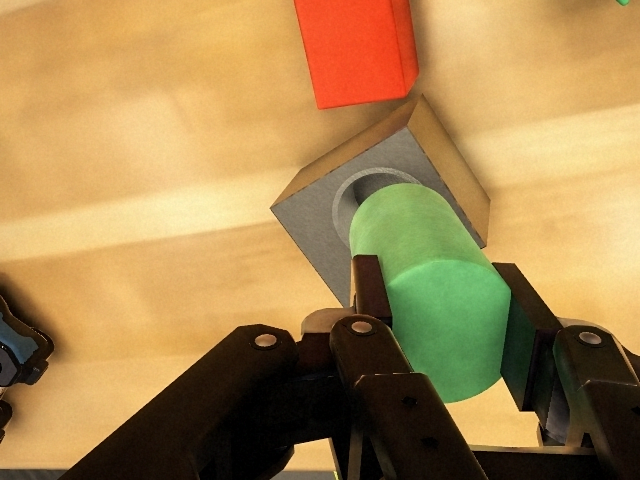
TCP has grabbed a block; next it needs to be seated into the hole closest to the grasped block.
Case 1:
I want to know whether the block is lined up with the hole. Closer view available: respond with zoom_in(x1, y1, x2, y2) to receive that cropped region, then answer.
zoom_in(240, 80, 590, 430)
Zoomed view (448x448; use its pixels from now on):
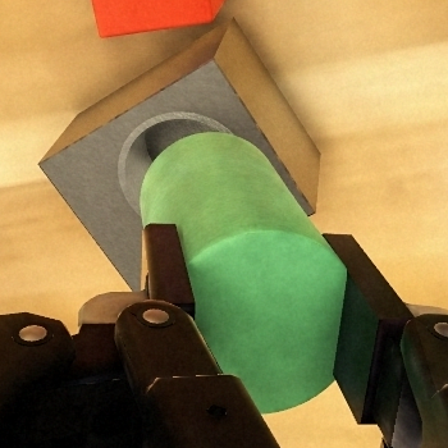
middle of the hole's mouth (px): (184, 176)
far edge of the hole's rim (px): (166, 225)
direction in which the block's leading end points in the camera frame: [0.00, -0.33, 0.94]
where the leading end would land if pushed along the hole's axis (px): (225, 150)
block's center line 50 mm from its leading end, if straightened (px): (175, 299)
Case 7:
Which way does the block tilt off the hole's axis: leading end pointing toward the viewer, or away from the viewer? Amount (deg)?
away, 13°
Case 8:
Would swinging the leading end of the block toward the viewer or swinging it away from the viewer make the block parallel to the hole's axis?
toward
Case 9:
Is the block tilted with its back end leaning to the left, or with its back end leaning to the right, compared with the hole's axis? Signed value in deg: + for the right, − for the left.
12
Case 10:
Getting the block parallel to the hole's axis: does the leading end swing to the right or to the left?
right
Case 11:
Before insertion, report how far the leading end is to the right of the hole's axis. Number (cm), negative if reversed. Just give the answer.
0.92
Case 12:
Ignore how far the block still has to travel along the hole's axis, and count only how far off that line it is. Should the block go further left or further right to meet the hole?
left
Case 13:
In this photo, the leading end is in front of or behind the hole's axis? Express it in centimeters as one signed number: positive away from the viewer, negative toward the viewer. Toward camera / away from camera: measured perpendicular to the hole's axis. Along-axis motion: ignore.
-1.33
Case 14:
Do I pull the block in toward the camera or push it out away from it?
Push it out away from the camera, 13.3 mm.
